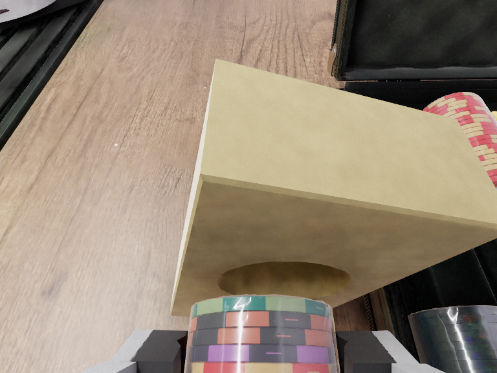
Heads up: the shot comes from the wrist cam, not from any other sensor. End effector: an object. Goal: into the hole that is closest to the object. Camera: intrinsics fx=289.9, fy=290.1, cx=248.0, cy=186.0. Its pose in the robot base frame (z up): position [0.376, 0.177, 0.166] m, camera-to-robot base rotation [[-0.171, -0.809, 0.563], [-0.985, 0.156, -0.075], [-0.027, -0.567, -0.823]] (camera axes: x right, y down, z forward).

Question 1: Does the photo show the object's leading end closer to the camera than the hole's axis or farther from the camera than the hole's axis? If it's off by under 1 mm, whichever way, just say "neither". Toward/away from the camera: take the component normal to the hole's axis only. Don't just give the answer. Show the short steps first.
Leading end at [261, 307], hole at [283, 284]
Gap along the axis ≈ 7.6 mm
Pushed straight in, it lands at [260, 281]
Its miss has a component of 3.3 px closer to the camera
Scale that way ≈ 0.92 px/mm
Offset = 3.3 / 0.92 = 3.6 mm
So: Closer
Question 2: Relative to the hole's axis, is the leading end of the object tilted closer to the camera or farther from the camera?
Closer
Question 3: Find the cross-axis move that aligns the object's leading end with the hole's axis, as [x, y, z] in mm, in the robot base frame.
[-1.3, -7.0, -3.2]
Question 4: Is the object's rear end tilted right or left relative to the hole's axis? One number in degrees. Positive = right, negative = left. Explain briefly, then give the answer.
Leading end at [261, 307]
10 mm back along its center line: [261, 345]
If it were straight, that would be at [261, 345]
The difference has a component of 0.0 px right
At about 3.59 px/mm, that's 0.0 / 3.59 = 0.0 mm
Its rear end leans asin(0.0 / 10) = 0° that way
So: 0
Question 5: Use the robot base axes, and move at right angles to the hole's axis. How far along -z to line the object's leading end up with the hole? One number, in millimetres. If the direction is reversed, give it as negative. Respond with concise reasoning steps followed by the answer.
Move right ≈ 7.0 mm, along [-0.19, -0.98, 0.05]
Move farther from the camera ≈ 3.6 mm, along [-0.01, -0.05, -1.00]
z: 7.0 × 0.05 + 3.6 × -1.0 = -3.2 mm
So: +3.2
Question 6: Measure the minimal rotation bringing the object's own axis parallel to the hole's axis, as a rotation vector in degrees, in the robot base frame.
[0, 2, 0]
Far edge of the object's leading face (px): [263, 317]
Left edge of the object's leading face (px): [192, 307]
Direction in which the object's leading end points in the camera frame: [0.01, -0.85, 0.53]
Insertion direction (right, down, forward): [0.02, -0.82, 0.57]
